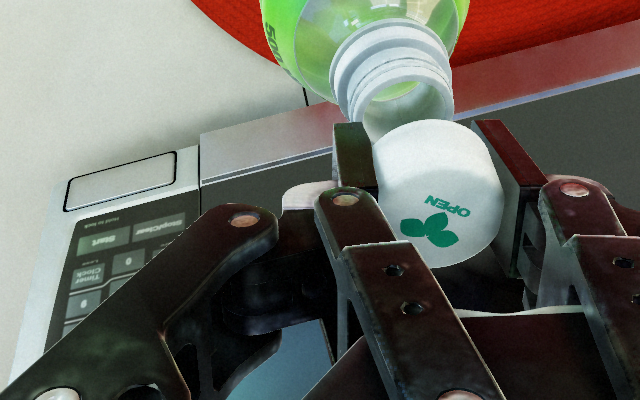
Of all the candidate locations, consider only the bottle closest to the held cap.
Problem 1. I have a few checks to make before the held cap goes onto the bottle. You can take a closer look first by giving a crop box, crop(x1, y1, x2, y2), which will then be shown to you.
crop(310, 60, 540, 290)
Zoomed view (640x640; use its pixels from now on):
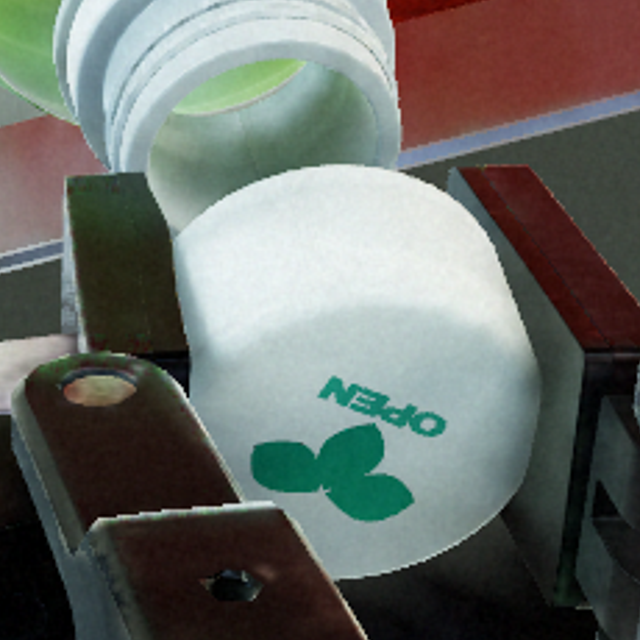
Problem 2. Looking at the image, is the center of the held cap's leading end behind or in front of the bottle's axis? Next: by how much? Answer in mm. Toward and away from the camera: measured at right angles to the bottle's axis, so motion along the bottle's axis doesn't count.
In front, 0.1 mm
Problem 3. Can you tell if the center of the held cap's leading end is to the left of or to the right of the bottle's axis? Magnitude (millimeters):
Right, 0.1 mm
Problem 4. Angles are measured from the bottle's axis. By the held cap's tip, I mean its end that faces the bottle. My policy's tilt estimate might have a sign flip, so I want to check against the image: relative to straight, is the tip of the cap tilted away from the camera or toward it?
The tip is tilted away from the camera.
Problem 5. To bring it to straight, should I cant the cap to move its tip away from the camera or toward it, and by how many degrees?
Tip toward the camera, 5°
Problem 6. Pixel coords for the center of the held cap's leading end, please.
[318, 311]
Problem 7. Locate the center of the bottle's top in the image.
[264, 159]
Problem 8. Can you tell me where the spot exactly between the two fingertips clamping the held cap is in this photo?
[291, 276]
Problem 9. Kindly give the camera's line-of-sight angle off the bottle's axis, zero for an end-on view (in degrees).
39°
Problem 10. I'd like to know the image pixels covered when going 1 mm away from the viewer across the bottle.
8.6
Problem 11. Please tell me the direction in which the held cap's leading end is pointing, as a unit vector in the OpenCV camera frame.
[-0.05, -0.63, 0.77]
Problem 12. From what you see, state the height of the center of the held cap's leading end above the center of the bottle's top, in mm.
21.0 mm
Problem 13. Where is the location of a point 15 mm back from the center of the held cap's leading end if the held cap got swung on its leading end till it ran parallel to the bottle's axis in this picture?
[362, 439]
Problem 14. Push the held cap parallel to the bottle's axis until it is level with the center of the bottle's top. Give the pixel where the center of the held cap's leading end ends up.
[265, 158]
